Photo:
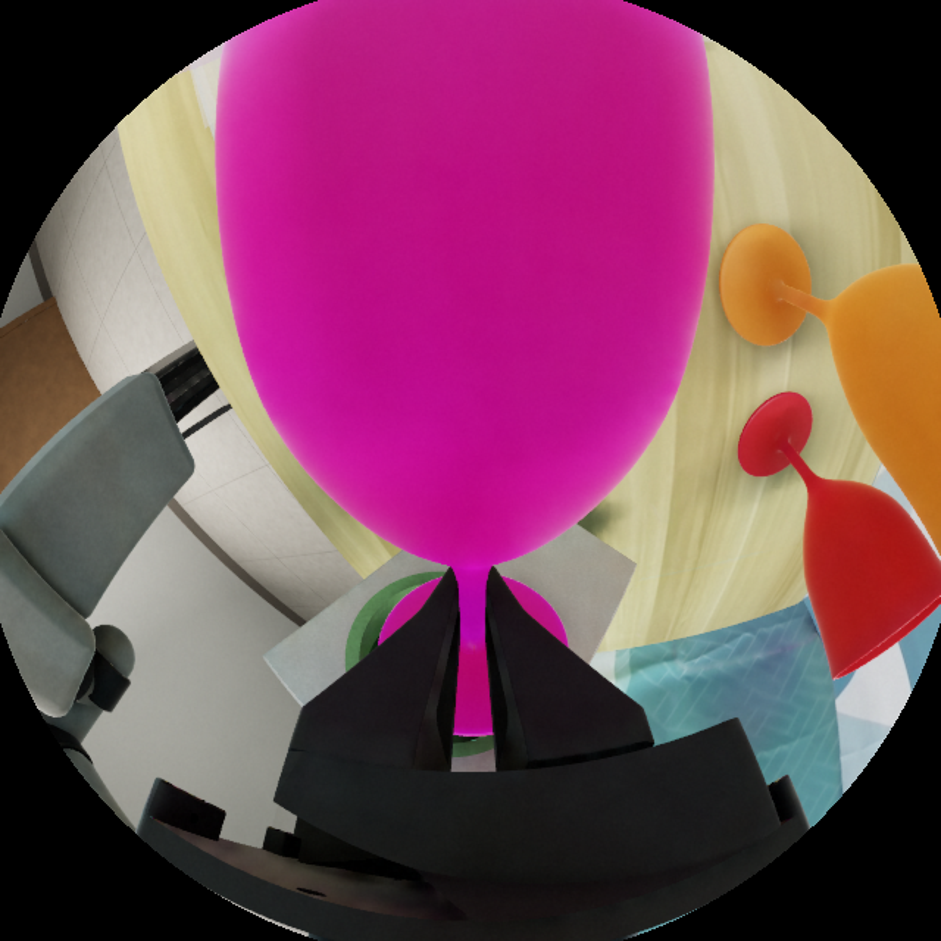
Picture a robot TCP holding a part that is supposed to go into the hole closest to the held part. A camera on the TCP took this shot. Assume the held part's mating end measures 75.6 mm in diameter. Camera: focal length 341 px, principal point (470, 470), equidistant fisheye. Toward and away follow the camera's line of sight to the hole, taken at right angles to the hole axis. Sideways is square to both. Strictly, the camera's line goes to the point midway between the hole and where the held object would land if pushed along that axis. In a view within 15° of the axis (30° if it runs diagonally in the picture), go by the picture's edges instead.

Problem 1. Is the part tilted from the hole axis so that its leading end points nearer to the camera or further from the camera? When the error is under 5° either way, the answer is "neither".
neither
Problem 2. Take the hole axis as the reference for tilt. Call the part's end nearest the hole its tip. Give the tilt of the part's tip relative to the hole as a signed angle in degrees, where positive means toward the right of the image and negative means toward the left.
+14°
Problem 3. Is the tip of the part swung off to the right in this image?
Yes.
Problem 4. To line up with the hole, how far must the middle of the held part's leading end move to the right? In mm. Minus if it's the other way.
-6
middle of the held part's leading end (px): (473, 646)
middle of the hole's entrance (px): (449, 656)
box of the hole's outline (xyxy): [359, 581, 534, 742]
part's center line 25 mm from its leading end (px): (472, 613)
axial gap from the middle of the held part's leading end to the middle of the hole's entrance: 20 mm
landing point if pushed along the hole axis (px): (464, 660)
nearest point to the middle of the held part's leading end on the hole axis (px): (456, 642)
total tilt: 14°
